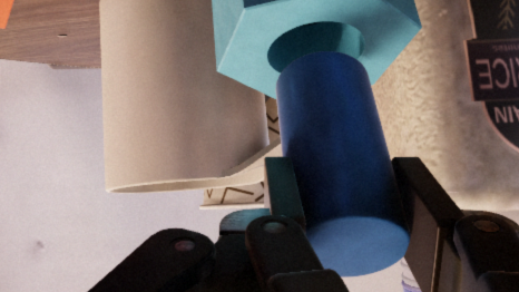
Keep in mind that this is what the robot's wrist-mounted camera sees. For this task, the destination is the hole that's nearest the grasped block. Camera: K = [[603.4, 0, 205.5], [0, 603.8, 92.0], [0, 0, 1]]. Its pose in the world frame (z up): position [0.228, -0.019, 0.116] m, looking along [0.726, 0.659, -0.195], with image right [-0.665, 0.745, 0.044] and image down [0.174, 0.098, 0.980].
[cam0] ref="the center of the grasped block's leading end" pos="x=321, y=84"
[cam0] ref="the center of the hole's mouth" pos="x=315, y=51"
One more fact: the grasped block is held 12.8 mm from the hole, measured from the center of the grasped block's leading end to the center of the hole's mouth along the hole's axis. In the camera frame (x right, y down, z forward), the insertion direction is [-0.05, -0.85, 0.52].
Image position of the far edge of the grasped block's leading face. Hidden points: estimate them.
x=327, y=115
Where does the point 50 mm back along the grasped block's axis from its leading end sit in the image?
x=345, y=217
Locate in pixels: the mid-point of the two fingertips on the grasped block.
x=338, y=188
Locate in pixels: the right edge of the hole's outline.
x=365, y=42
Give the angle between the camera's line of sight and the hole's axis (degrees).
56 degrees
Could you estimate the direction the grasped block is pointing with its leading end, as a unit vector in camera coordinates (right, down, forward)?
[0.01, -0.70, 0.71]
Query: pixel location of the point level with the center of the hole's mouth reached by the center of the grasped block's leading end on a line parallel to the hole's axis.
x=315, y=51
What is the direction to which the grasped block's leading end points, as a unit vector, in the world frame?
[0.39, 0.41, -0.83]
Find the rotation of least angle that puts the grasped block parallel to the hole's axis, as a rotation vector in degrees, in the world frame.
[-12, 9, -1]
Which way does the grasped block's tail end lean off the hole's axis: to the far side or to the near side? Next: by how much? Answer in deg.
near side, 14 degrees
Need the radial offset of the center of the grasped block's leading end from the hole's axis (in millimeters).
0.2 mm
